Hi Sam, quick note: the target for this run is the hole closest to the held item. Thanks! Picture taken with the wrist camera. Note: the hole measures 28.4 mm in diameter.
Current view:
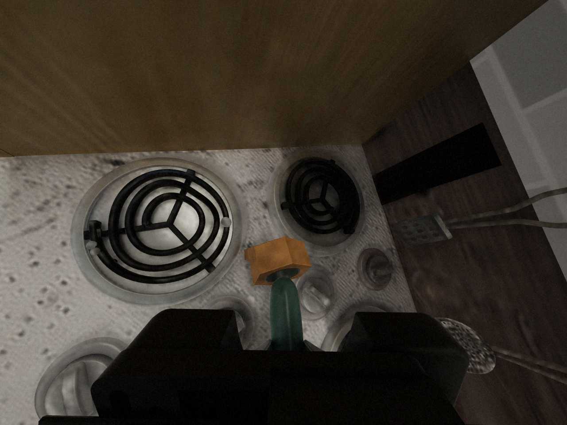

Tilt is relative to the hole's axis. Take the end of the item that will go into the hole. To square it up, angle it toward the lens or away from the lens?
Away from the lens
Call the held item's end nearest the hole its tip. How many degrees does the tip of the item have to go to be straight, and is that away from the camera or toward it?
6°, away from the camera
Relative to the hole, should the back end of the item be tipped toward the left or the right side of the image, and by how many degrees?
Toward the right side, 10 degrees
